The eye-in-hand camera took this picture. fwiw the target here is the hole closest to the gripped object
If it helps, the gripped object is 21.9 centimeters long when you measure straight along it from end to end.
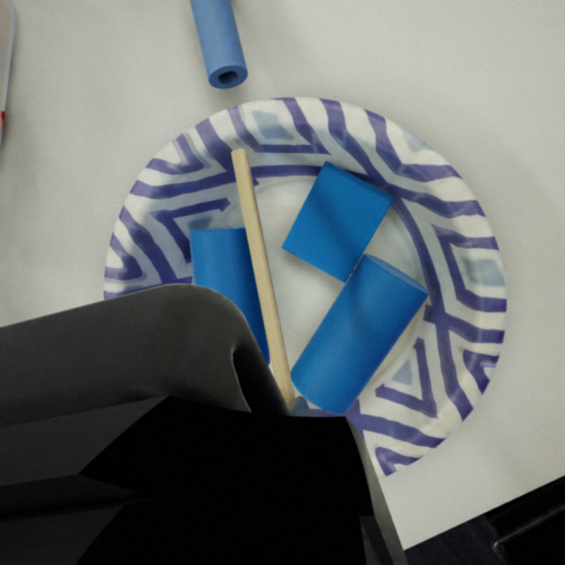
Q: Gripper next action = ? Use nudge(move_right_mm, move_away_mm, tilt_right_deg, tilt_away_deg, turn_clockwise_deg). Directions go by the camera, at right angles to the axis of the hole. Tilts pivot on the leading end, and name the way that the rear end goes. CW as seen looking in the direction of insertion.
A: nudge(2.5, 7.1, 2, 6, 0)
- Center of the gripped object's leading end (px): (239, 152)
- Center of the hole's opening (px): (228, 77)
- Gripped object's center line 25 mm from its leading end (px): (252, 219)
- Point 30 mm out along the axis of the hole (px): (246, 154)
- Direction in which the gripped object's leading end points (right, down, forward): [-0.19, -0.97, 0.17]
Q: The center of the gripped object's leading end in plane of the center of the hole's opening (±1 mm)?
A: No
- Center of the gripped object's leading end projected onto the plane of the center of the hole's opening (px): (219, 68)
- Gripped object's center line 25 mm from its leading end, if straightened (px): (255, 221)
